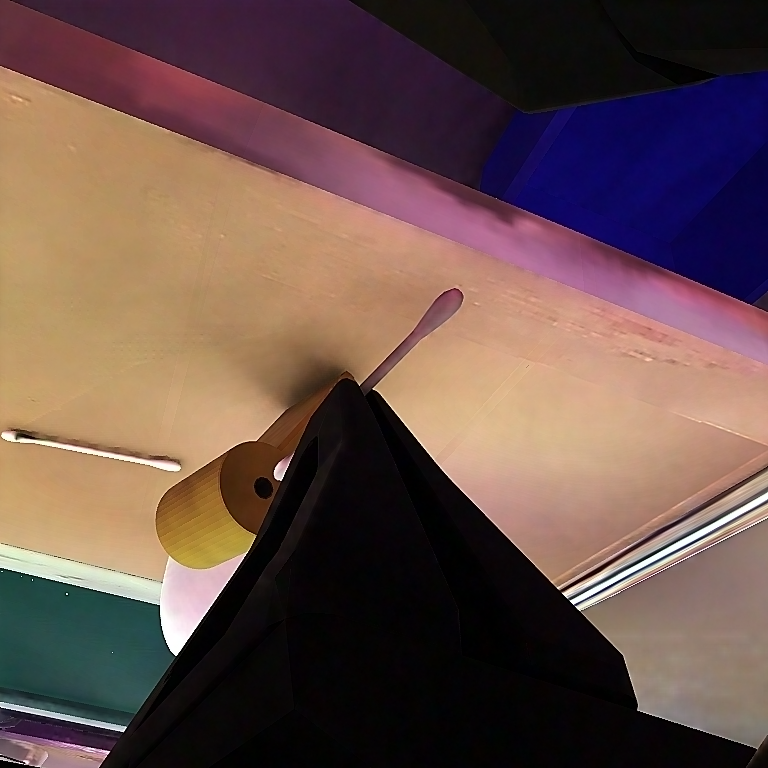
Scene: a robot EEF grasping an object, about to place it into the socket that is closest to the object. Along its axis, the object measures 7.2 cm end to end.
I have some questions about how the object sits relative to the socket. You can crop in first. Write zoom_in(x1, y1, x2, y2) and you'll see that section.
zoom_in(160, 410, 320, 570)
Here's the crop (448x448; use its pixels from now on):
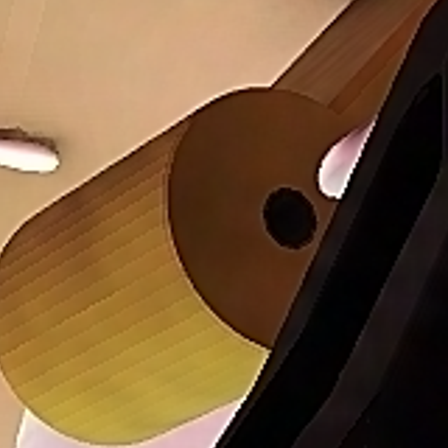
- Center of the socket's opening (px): (290, 218)
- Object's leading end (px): (328, 187)
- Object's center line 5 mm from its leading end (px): (354, 160)
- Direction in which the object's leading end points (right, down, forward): [-0.54, 0.53, 0.65]
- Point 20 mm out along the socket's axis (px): (415, 150)
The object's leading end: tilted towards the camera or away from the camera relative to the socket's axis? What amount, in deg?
Away, 2.9 degrees
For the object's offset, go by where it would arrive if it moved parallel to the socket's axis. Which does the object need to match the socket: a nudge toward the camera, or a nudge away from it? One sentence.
It needs a nudge away from the camera.
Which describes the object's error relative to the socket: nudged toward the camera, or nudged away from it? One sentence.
It's nudged toward the camera.
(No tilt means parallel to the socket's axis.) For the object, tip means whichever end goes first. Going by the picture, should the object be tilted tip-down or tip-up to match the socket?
tip-up
